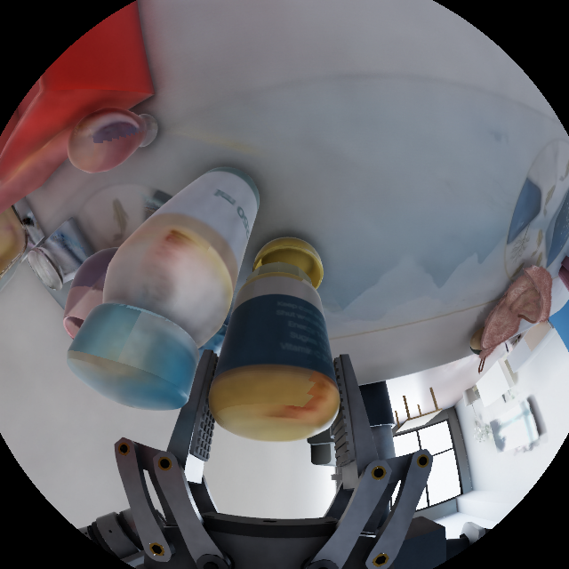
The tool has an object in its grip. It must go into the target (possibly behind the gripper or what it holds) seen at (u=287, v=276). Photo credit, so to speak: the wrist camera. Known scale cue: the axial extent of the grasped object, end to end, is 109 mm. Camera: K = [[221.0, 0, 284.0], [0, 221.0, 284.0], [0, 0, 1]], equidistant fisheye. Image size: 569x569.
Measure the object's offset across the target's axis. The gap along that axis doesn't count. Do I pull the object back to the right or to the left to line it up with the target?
right
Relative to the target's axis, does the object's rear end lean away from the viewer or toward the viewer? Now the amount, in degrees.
toward, 7.3°
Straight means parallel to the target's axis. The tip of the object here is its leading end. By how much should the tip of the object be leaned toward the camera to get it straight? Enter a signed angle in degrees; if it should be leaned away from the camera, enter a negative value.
7.3°
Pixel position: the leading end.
(278, 291)
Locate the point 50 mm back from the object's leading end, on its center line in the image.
(276, 339)
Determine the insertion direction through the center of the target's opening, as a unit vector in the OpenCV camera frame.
[0.01, -0.66, 0.75]
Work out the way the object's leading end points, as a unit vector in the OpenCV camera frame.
[0.01, -0.56, 0.83]
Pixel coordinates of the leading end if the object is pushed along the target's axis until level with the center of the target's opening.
(279, 276)
